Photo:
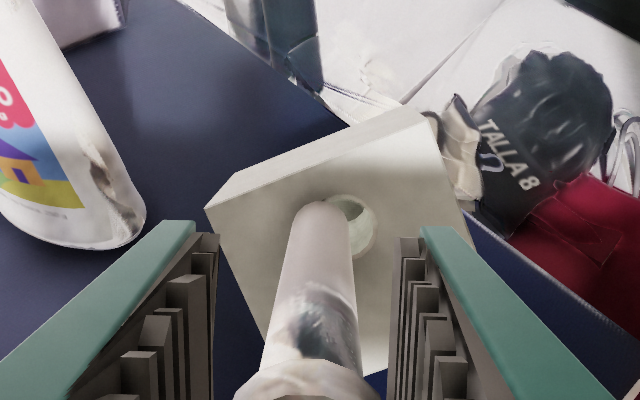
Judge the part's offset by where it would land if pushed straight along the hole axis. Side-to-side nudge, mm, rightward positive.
6.3 mm
